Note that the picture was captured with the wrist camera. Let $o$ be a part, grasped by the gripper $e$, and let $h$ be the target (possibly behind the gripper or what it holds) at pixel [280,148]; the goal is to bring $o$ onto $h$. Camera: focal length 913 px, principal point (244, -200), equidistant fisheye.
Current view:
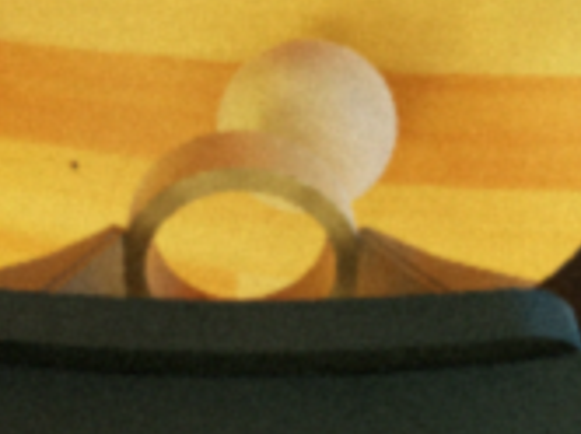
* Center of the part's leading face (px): (240, 228)
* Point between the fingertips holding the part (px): (234, 246)
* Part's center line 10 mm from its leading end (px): (240, 256)
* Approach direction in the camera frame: [0.33, 0.10, 0.94]
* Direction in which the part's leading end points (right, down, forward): [-0.01, -0.06, 1.00]
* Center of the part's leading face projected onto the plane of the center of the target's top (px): (281, 187)

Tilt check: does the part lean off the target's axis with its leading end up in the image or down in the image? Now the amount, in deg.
9° up

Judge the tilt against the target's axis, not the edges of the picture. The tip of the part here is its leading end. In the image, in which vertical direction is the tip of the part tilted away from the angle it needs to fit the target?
Up

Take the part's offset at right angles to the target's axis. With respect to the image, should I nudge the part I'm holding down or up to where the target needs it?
up

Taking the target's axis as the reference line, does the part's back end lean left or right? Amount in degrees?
19° right

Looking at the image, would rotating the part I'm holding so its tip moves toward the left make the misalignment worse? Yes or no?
Yes
